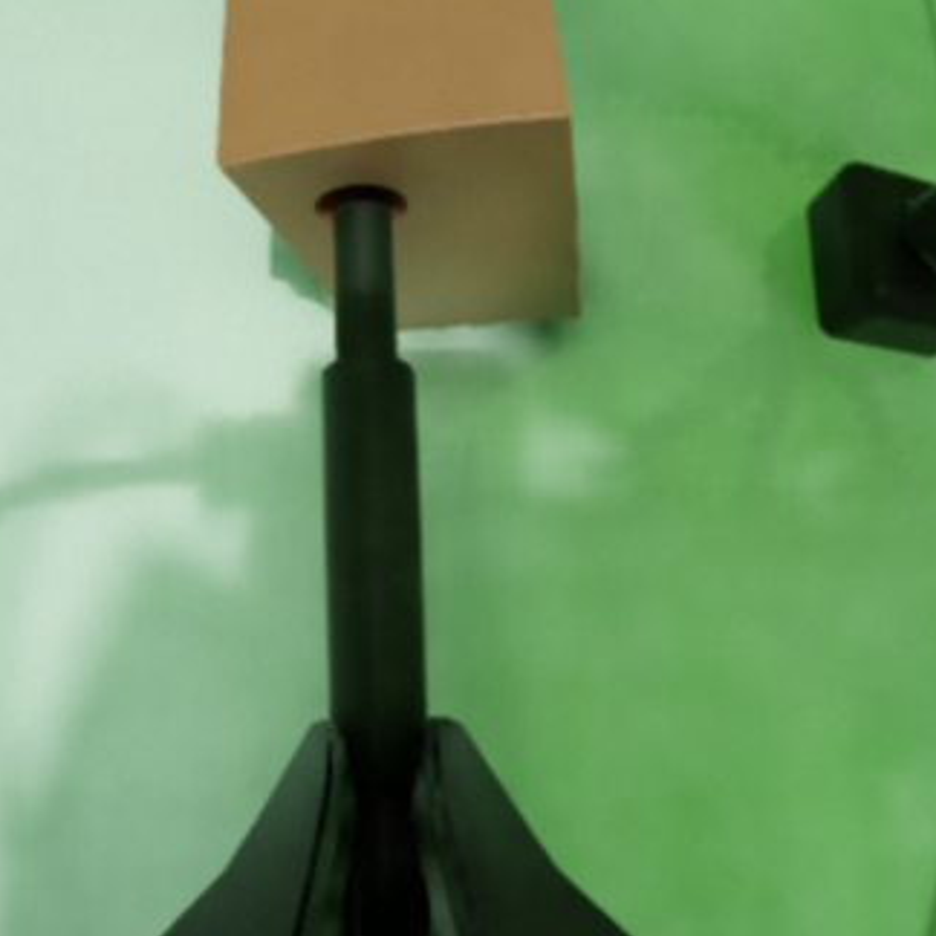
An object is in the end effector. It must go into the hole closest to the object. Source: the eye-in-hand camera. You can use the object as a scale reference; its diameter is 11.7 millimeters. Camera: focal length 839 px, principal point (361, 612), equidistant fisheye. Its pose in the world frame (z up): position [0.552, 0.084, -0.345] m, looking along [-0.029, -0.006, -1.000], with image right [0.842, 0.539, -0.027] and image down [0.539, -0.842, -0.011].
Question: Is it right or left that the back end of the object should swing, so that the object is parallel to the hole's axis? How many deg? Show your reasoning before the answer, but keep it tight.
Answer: Leading end at (361, 212)
50 mm back along its center line: (374, 590)
If it were straight, that would be at (372, 591)
The difference has a component of 1.9 px right
At about 8.37 px/mm, that's 1.9 / 8.37 = 0.2 mm
Its back end leans asin(0.2 / 50) = 0° that way
Answer: 0°

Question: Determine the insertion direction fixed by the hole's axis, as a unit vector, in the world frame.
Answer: [-0.56, 0.83, 0.00]

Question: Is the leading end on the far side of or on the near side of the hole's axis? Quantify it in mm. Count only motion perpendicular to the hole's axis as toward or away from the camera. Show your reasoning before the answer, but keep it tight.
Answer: Leading end at (361, 212), hole at (361, 206)
Gap along the axis ≈ 3.8 mm
Pushed straight in, it lands at (361, 187)
Its miss has a component of 18.7 px to the near side
Scale that way ≈ 3.43 px/mm
Offset = 18.7 / 3.43 = 5.5 mm
Answer: near side, 5.5 mm

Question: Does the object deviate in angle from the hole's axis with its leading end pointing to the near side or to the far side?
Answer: far side

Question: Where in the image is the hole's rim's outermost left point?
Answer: (314, 208)
